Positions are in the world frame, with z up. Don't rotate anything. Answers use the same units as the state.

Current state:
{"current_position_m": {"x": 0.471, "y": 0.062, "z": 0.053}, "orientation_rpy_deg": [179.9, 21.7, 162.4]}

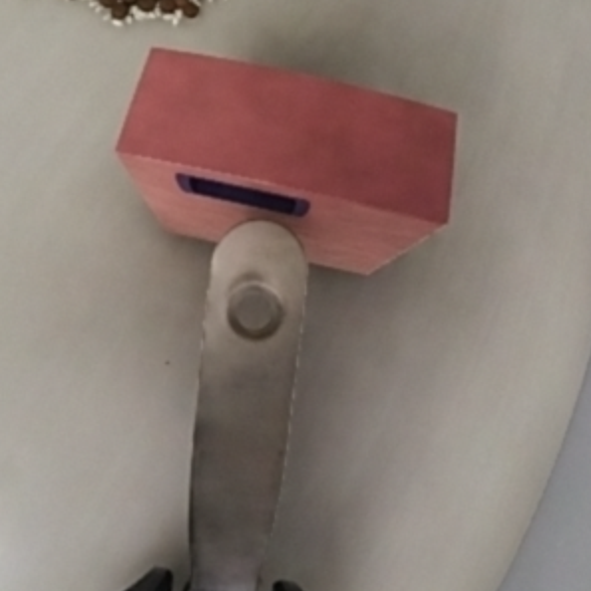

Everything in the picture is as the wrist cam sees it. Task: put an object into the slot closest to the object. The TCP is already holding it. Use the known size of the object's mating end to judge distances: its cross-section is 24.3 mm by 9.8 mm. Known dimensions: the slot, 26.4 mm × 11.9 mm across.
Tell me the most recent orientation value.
[179.9, 21.7, 162.4]
